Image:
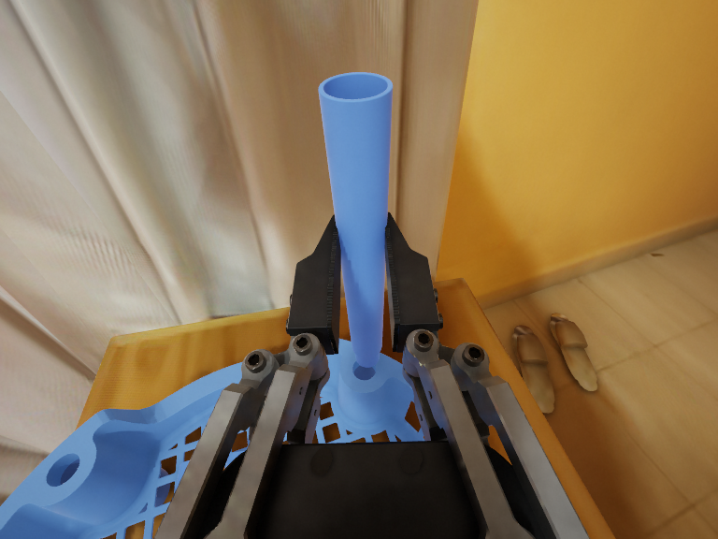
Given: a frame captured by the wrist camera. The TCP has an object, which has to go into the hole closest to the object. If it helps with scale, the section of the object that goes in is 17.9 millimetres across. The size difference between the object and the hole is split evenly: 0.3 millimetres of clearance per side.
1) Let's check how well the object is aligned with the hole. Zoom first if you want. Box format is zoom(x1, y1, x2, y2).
zoom(310, 280, 430, 400)
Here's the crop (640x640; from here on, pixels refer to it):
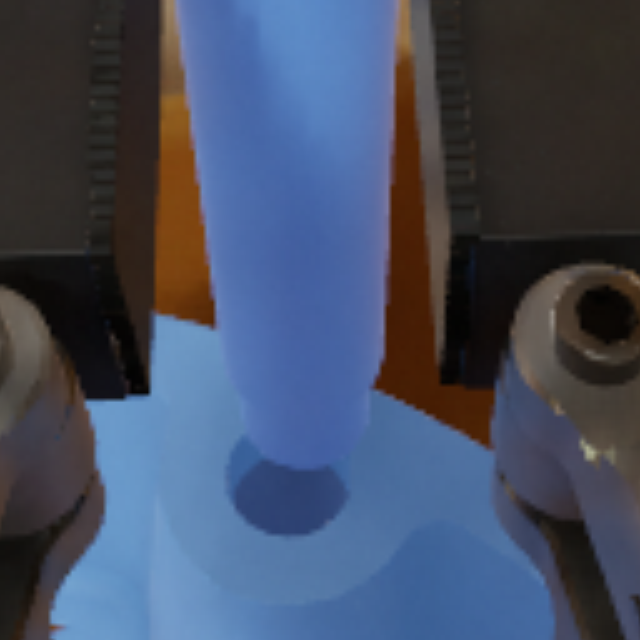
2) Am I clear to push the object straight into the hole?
Not yet. Swing the object's top 4.0° farther from the camera, pivoting on its bottom. Move the object 2.8 mm left and 0.6 mm farther from the camera. Then guide it straight in.
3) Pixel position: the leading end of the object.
[305, 409]
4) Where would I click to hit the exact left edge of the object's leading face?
[240, 412]
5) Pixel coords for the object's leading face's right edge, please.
[369, 406]
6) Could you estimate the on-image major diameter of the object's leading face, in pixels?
129 px
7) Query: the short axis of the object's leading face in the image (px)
122 px
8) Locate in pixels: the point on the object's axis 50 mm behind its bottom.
[297, 229]
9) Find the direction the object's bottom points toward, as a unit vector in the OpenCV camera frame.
[0.04, 0.64, 0.77]
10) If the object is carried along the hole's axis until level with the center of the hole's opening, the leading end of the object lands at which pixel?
[307, 478]
